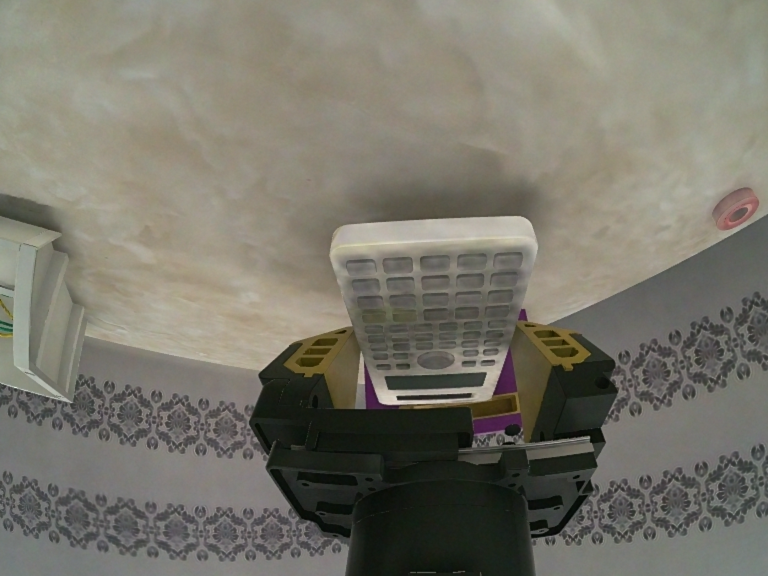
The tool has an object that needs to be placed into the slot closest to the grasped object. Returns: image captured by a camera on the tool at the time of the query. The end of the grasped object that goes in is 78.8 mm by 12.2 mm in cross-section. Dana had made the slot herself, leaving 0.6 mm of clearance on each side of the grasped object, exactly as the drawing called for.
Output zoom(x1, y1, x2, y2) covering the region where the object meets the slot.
zoom(260, 220, 570, 530)
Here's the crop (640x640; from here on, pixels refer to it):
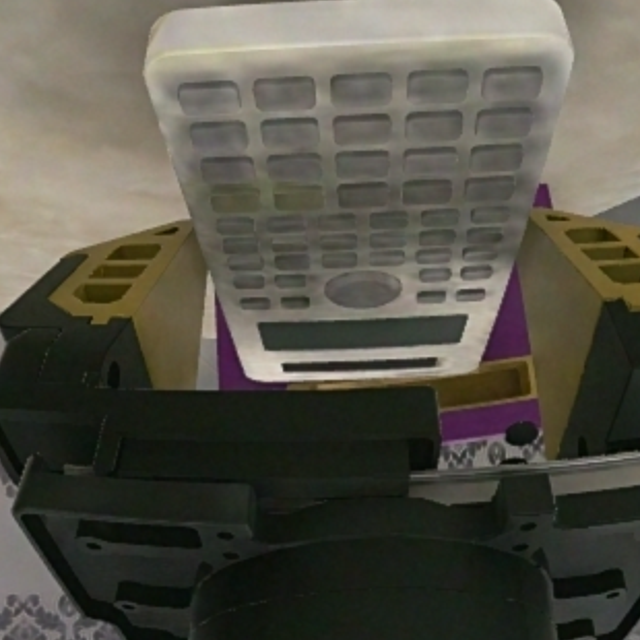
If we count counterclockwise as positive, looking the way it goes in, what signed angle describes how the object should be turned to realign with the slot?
4°
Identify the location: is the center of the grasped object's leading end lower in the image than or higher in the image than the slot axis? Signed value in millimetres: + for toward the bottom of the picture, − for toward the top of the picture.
-9.5
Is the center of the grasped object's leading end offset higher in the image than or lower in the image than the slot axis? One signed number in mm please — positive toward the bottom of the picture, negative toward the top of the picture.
-9.5
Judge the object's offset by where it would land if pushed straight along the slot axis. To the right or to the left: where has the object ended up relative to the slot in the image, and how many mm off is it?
To the left, 20.8 mm
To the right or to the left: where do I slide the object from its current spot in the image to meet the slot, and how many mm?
To the right, 20.8 mm
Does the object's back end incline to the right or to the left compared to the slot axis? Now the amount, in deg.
1 degree right
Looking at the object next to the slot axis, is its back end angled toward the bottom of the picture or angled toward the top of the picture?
Up
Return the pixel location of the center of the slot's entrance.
[421, 392]
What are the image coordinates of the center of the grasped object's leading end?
[361, 364]
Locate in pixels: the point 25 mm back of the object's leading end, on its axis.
[362, 336]
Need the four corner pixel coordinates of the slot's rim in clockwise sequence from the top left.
[308, 385], [527, 359], [532, 395], [310, 422]
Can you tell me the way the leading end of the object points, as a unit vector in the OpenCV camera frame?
[0.12, 0.60, 0.79]
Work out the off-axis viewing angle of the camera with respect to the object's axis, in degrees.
20
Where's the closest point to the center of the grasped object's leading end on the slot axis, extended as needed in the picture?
[423, 387]
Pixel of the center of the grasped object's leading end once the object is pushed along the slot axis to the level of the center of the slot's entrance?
[361, 369]
